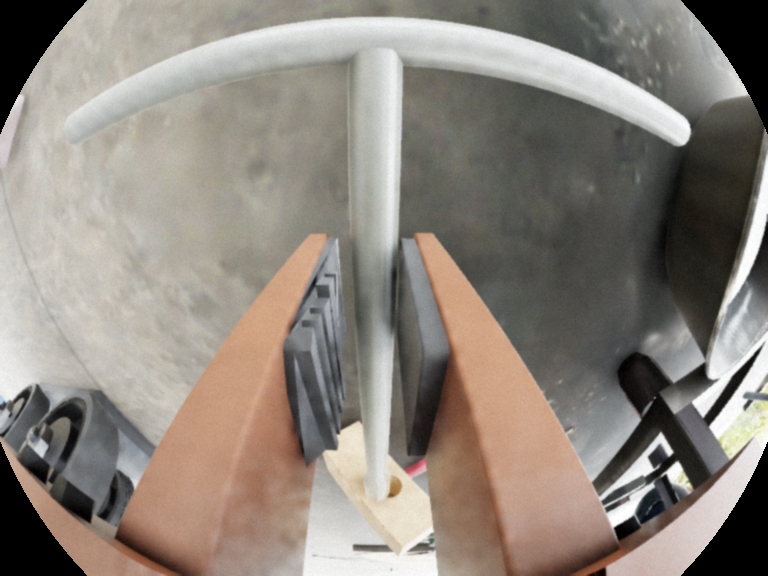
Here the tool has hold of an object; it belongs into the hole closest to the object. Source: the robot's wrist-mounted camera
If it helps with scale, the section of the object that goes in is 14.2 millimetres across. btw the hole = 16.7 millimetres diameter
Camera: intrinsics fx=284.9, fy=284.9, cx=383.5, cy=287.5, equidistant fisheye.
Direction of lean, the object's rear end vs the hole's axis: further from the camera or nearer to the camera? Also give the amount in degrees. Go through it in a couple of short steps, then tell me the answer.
If it were straight, the object would be seen about 20° from end-on
It's seen about 18° from end-on
Its rear end leans 20 - 18 = 2° nearer to the camera, so its leading end points further from the camera
Final answer: 2 degrees nearer
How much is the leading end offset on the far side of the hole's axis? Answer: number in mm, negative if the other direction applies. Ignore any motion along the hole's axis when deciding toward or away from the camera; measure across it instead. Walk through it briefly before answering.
Leading end at (377, 490), hole at (388, 486)
Gap along the axis ≈ 4.7 mm
Pushed straight in, it lands at (377, 493)
Its miss has a component of 7.1 px nearer to the camera
Scale that way ≈ 1.4 px/mm
Offset = 7.1 / 1.4 = 5.1 mm
Final answer: -5.1
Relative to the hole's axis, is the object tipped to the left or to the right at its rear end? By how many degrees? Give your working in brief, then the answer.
Leading end at (377, 490)
50 mm back along its center line: (376, 458)
If it were straight, that would be at (375, 455)
The difference has a component of 0.7 px to the right
At about 2.18 px/mm, that's 0.7 / 2.18 = 0.3 mm
Its rear end leans asin(0.3 / 50) = 0° that way
Final answer: 0 degrees
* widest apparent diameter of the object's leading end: 24 px
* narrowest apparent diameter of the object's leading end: 21 px
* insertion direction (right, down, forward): [-0.01, 0.87, 0.49]
